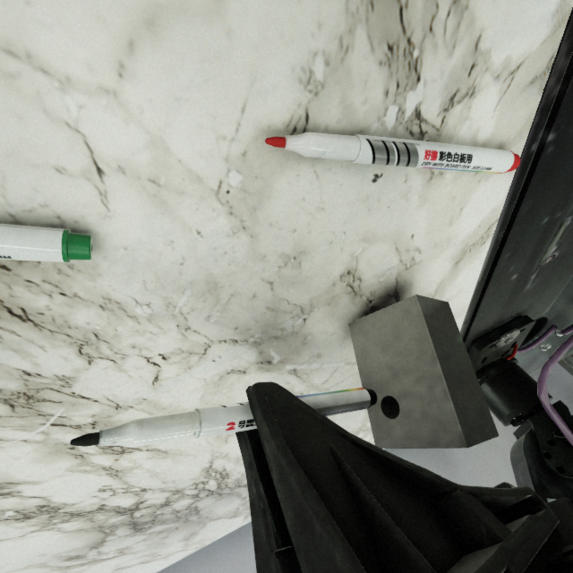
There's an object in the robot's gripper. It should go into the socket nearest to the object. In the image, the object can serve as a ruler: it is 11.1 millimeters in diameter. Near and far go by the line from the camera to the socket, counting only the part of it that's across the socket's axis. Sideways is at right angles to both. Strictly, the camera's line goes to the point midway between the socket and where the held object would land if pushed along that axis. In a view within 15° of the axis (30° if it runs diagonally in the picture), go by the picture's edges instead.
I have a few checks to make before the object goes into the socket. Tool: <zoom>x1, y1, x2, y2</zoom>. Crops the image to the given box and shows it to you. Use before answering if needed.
<zoom>310, 340, 420, 450</zoom>
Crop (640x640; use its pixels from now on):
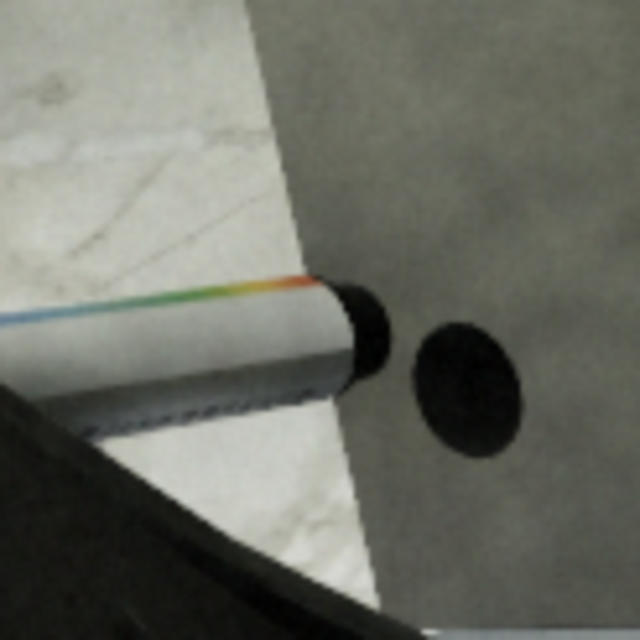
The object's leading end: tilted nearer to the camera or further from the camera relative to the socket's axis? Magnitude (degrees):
Further, 0.4°
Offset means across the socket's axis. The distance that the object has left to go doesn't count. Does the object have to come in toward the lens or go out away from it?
out
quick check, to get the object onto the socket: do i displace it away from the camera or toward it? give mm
away from the camera, 3.2 mm
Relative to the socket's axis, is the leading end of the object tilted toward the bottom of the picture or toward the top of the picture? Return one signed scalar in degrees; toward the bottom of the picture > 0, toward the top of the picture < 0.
-1.4
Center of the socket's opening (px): (466, 389)
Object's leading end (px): (356, 329)
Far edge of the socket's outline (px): (414, 395)
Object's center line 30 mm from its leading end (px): (138, 362)
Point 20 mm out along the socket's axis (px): (340, 408)
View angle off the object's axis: 38.3°
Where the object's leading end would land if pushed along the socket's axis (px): (475, 316)
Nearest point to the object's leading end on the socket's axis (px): (346, 407)
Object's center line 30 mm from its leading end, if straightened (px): (134, 354)
